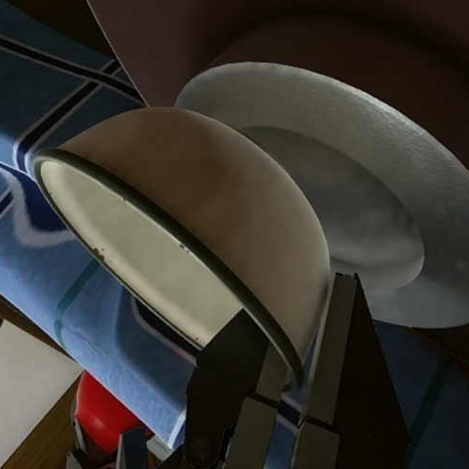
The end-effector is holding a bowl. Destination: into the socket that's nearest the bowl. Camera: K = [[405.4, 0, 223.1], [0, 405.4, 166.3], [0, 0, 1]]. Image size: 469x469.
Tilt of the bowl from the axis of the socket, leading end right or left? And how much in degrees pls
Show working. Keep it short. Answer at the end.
Leading end at (242, 177)
50 mm back along its center line: (154, 280)
If it were straight, that would be at (156, 282)
The difference has a component of 2.6 px left
At about 3.08 px/mm, that's 2.6 / 3.08 = 0.8 mm
Its rear end leans asin(0.8 / 50) = 1° that way, so its leading end points right
Final answer: right, 1°
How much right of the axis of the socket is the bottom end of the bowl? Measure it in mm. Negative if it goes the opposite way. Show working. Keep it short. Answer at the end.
Leading end at (242, 177), socket at (304, 215)
Gap along the axis ≈ 1.3 mm
Pushed straight in, it lands at (244, 175)
Its miss has a component of 71.9 px left
Scale that way ≈ 2.69 px/mm
Offset = 71.9 / 2.69 = 26.7 mm
Final answer: -26.7
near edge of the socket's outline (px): (358, 162)
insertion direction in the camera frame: [0.58, -0.66, 0.48]
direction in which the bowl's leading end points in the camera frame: [0.59, -0.65, 0.47]
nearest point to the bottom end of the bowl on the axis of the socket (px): (303, 217)
